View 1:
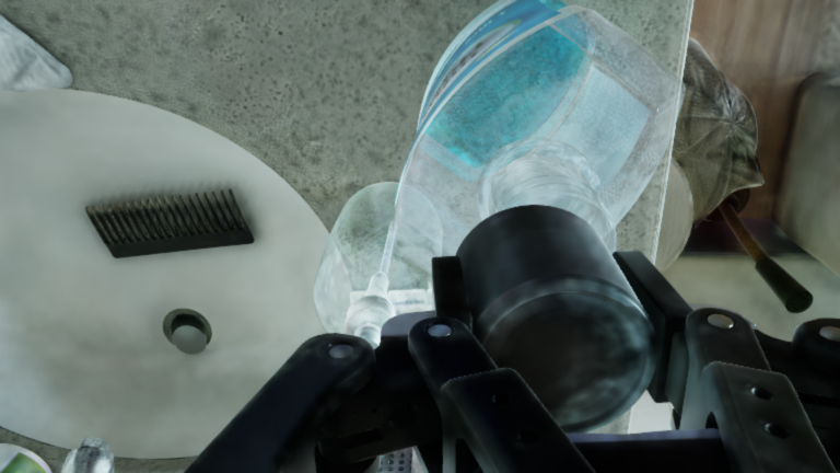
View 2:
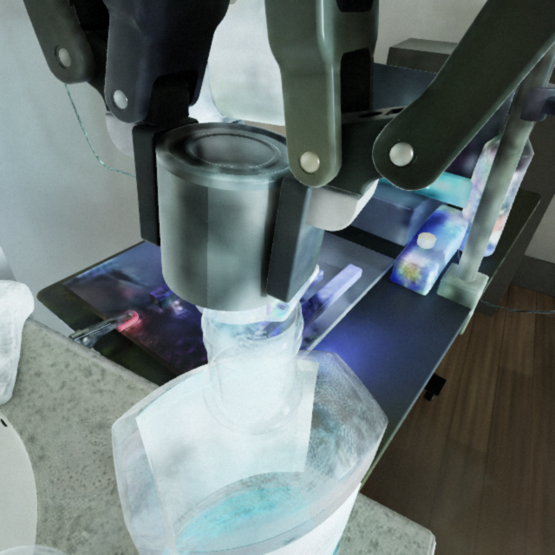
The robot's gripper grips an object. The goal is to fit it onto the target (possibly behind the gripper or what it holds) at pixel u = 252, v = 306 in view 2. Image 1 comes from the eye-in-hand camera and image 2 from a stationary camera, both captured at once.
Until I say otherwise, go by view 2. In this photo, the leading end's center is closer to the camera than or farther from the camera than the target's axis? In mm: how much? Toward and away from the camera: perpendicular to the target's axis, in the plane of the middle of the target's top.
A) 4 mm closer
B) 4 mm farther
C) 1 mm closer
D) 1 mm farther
B
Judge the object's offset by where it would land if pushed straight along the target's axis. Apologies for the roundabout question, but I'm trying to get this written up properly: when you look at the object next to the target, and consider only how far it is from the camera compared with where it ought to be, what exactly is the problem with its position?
It's too far from the camera
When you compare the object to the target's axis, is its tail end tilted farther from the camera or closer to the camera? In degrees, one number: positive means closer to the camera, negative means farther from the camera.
1
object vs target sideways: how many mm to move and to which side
8 mm, right
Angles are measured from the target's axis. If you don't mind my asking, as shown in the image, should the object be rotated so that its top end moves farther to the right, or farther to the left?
Its top end should move 4° farther to the left.
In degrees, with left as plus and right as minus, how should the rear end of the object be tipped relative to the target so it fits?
+4°
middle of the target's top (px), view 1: (555, 249)
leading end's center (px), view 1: (530, 276)
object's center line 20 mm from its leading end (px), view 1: (544, 312)
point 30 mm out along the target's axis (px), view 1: (572, 301)
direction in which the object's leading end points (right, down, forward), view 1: [-0.01, -0.38, 0.92]
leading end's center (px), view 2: (228, 268)
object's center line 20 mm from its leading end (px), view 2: (230, 216)
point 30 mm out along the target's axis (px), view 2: (253, 233)
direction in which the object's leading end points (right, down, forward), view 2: [-0.11, 0.78, 0.62]
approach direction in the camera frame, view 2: [-0.04, 0.79, 0.62]
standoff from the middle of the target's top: 14 mm
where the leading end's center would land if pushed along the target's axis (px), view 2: (230, 300)
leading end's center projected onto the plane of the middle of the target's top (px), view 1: (525, 253)
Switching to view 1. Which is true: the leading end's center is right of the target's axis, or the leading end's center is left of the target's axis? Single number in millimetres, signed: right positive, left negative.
-9
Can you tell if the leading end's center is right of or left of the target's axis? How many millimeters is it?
9 mm left
